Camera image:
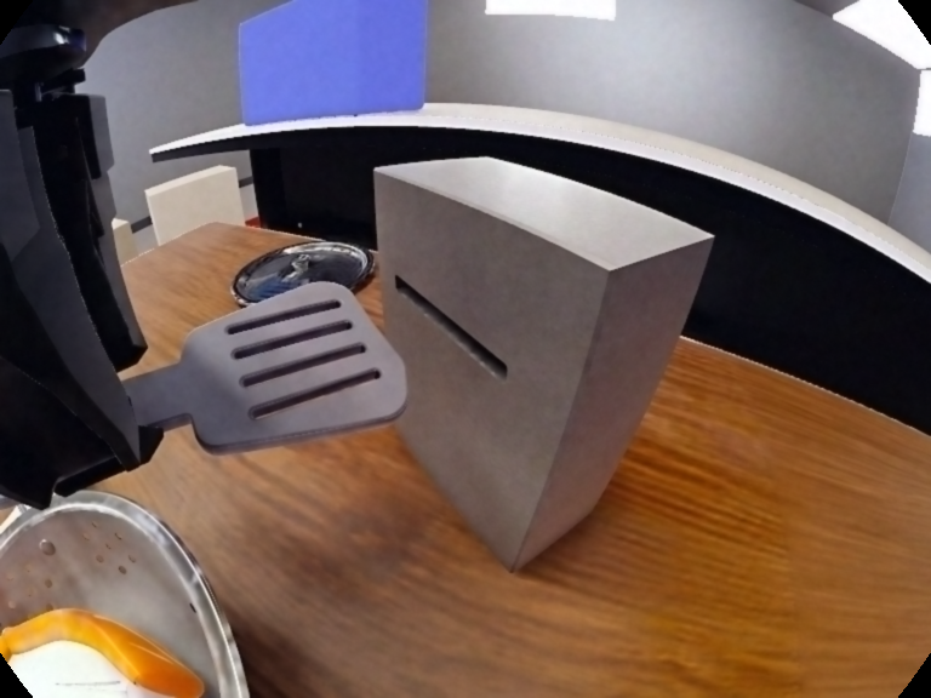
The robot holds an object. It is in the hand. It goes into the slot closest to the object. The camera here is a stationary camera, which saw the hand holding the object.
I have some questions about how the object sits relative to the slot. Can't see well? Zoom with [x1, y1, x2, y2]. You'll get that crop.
[0, 130, 530, 660]
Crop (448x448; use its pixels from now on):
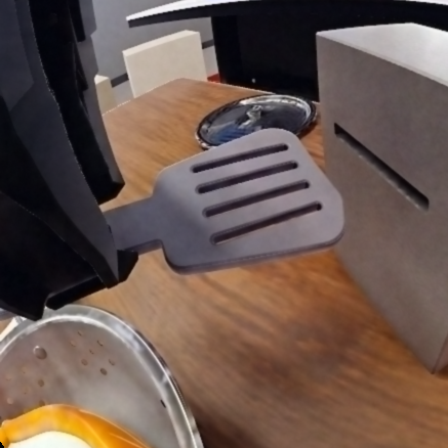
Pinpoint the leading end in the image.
(323, 172)
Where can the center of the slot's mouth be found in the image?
(373, 161)
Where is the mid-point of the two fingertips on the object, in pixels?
(86, 243)
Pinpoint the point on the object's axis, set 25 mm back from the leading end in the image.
(223, 200)
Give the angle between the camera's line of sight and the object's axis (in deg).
67.8
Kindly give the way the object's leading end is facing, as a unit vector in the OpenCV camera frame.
[0.79, -0.26, 0.55]
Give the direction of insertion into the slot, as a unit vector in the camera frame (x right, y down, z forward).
[0.81, -0.33, 0.49]
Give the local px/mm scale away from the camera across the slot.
1.9
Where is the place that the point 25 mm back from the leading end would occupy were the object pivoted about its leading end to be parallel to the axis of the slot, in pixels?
(225, 207)
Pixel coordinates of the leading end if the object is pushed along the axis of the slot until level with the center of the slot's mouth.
(361, 159)
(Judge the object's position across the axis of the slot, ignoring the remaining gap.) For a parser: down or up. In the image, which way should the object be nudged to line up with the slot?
down
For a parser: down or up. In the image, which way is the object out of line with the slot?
up
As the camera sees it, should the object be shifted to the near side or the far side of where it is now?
the near side
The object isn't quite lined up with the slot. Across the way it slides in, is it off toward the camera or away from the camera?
away
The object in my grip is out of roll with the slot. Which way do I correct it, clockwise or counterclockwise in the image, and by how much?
Counterclockwise, by 13.1°.
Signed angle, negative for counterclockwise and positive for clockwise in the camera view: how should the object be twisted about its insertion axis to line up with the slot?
-13.1°
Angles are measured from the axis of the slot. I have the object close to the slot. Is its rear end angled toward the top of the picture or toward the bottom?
Top
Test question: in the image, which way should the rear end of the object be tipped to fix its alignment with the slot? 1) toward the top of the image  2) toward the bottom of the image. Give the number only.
2
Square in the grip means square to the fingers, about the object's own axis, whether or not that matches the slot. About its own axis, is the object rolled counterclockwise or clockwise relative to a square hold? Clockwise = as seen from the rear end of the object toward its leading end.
clockwise
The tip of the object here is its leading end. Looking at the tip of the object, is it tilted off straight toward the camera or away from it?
Away
